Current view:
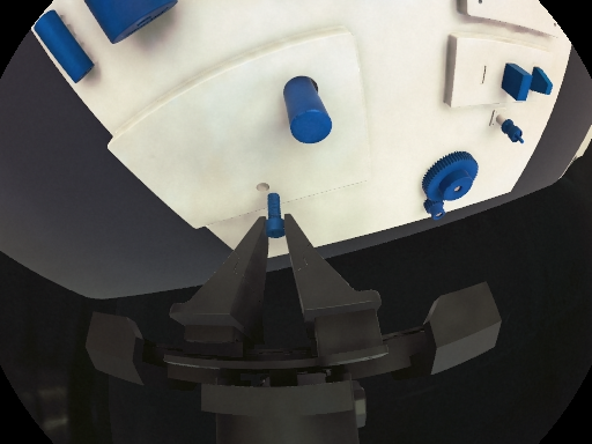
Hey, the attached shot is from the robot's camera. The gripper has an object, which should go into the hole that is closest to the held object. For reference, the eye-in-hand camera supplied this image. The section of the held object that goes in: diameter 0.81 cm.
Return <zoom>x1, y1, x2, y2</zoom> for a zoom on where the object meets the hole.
<zoom>210, 160, 330, 280</zoom>
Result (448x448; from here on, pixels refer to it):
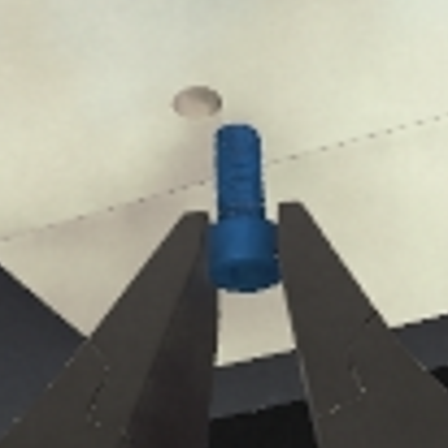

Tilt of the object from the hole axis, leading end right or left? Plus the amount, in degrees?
0°

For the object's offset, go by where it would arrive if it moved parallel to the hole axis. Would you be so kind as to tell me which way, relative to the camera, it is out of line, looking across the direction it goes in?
Toward the camera

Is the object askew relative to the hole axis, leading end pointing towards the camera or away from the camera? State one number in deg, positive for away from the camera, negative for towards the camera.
-3

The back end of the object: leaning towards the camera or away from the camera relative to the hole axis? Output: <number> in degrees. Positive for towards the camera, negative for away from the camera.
-3
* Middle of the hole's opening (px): [197, 104]
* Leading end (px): [237, 136]
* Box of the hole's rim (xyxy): [172, 87, 221, 120]
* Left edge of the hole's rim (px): [172, 105]
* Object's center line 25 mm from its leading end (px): [246, 260]
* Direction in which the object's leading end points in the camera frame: [-0.11, -0.86, 0.50]
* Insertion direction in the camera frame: [-0.11, -0.83, 0.55]
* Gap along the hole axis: 10.3 mm
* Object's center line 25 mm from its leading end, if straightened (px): [246, 255]
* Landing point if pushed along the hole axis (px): [234, 93]
